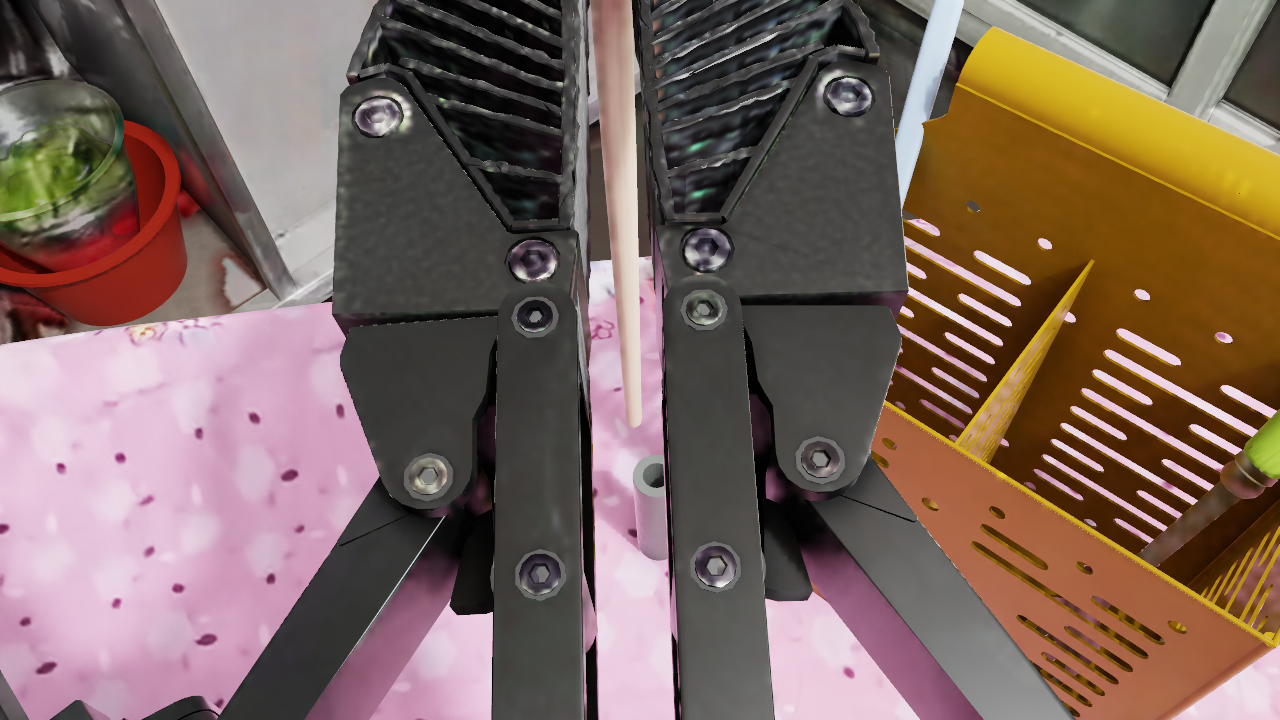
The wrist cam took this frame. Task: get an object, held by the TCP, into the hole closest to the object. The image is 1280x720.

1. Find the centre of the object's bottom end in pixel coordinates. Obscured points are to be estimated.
(633, 421)
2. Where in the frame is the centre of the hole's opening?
(656, 475)
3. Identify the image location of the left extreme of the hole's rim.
(642, 476)
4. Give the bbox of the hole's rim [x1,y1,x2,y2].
[642, 463, 670, 487]
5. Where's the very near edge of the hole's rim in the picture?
(657, 487)
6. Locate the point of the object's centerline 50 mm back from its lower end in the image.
(629, 341)
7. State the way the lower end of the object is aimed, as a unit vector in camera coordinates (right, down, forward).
[0.02, 0.45, 0.89]
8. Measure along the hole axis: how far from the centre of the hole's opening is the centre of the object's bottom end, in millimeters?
31.0 mm
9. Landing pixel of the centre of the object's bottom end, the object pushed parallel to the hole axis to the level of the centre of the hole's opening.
(637, 470)
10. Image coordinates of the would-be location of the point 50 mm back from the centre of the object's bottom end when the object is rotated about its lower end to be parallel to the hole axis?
(626, 323)
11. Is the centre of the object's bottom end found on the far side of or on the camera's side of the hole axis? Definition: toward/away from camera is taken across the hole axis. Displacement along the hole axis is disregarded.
Far side
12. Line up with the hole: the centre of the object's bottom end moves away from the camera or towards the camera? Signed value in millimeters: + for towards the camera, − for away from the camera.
2.0
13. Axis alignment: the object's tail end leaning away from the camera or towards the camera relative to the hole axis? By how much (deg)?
Towards, 6°
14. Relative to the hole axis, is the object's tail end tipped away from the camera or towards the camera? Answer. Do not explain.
Towards
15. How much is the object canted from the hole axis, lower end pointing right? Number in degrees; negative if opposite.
-1
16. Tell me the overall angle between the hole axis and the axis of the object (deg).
6°
